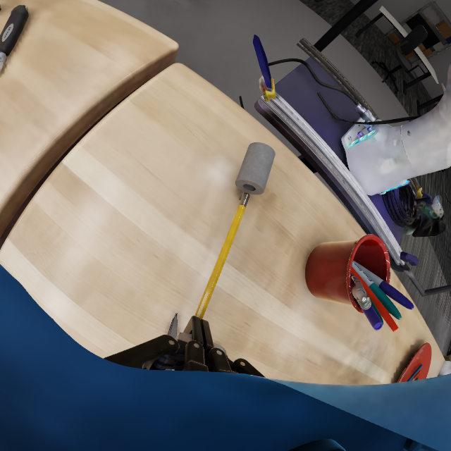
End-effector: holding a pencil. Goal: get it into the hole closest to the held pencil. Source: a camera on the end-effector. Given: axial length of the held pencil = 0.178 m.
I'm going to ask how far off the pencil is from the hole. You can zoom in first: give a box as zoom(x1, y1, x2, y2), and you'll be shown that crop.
zoom(200, 160, 300, 260)
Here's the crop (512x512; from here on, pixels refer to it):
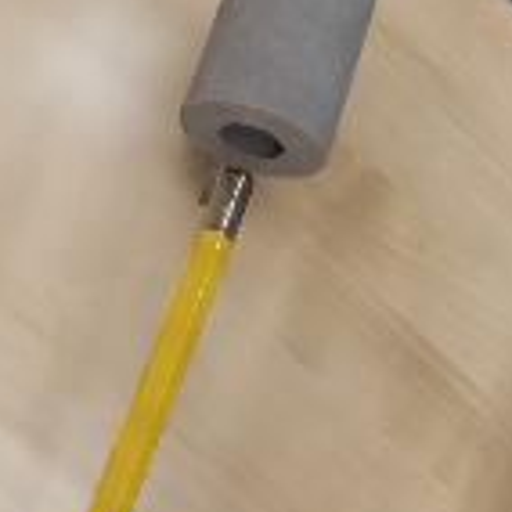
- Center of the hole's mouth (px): (252, 141)
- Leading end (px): (239, 174)
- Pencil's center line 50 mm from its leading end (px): (149, 407)
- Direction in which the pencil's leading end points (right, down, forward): [0.36, -0.88, 0.31]
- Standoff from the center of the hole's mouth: 4.0 mm
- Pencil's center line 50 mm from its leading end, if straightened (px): (156, 414)
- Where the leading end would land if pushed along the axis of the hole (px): (245, 156)
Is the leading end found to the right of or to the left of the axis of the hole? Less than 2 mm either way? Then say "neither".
neither
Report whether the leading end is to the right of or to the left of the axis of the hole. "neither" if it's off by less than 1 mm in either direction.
neither
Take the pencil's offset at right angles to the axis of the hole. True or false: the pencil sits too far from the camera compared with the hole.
True
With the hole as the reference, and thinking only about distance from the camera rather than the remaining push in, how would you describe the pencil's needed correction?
Closer to the camera
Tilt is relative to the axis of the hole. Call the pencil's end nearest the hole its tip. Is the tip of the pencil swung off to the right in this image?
Yes.
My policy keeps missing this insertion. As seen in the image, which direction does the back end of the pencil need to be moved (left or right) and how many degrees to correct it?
Right, 2 degrees
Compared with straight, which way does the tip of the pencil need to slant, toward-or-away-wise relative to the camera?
Toward the camera
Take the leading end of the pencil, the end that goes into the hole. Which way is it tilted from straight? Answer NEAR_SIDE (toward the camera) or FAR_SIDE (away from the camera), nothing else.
FAR_SIDE
